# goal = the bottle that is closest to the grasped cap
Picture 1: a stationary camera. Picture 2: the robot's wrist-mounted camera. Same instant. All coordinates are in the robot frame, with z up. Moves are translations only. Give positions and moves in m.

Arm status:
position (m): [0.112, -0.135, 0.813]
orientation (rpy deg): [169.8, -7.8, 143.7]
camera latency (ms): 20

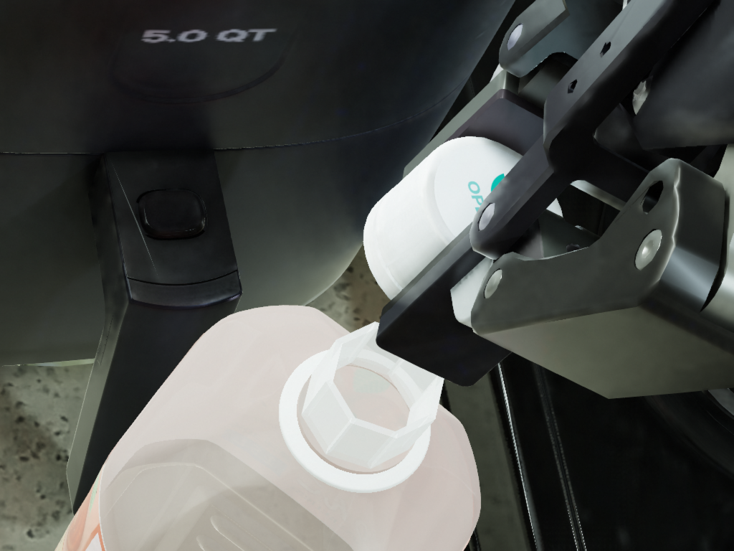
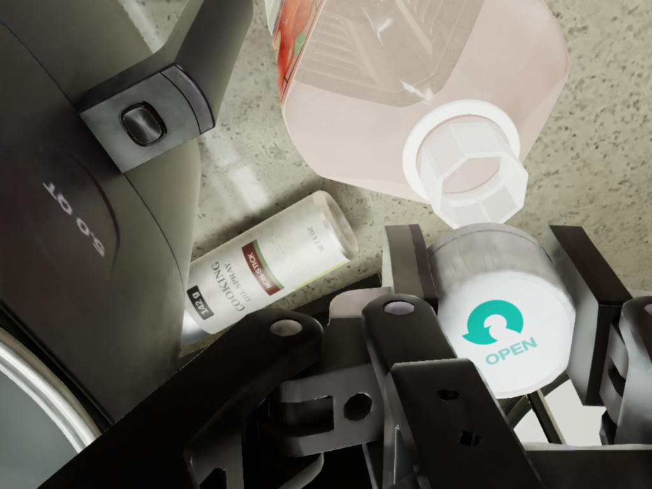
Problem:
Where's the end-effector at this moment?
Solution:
[0.112, -0.135, 0.813]
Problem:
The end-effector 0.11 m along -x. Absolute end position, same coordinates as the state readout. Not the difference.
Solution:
[0.002, -0.135, 0.813]
